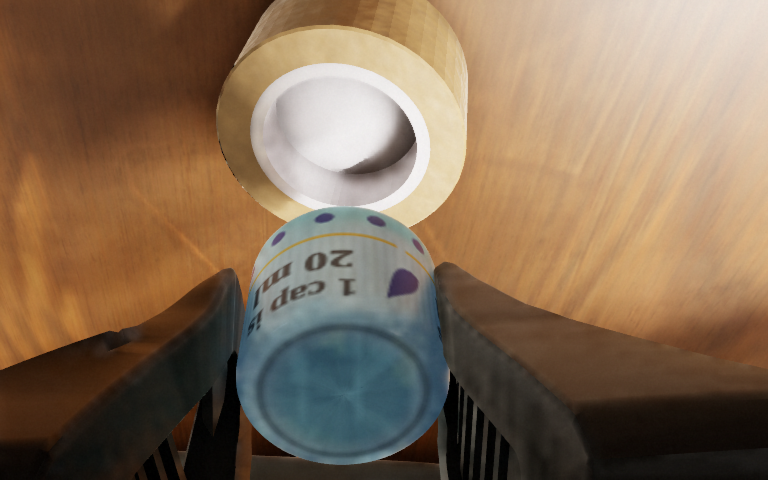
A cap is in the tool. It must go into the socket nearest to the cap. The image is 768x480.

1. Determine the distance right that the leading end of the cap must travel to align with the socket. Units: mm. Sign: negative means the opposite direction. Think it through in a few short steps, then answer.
Leading end at [344, 285], socket at [339, 146]
Gap along the axis ≈ 39.1 mm
Pushed straight in, it lands at [370, 162]
Its miss has a component of 33.5 px right
Scale that way ≈ 4.4 px/mm
Offset = 33.5 / 4.4 = 7.6 mm
Answer: -7.6
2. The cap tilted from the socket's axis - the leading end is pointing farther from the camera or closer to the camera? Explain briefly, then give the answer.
If it were straight, the cap would be seen about 47° from end-on
It's seen about 32° from end-on
Its back end leans 47 - 32 = 15° closer to the camera, so its leading end points farther from the camera
Answer: farther
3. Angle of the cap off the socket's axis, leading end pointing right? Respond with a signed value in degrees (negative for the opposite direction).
-5
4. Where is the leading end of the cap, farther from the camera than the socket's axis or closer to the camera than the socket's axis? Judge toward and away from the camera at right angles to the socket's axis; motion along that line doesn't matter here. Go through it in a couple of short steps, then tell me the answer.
Leading end at [344, 285], socket at [339, 146]
Gap along the axis ≈ 39.1 mm
Pushed straight in, it lands at [370, 162]
Its miss has a component of 8.5 px farther from the camera
Scale that way ≈ 3.57 px/mm
Offset = 8.5 / 3.57 = 2.4 mm
Answer: farther
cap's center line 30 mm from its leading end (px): [343, 394]
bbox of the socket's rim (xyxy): [263, 76, 416, 206]
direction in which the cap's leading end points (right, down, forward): [-0.05, -0.48, 0.88]
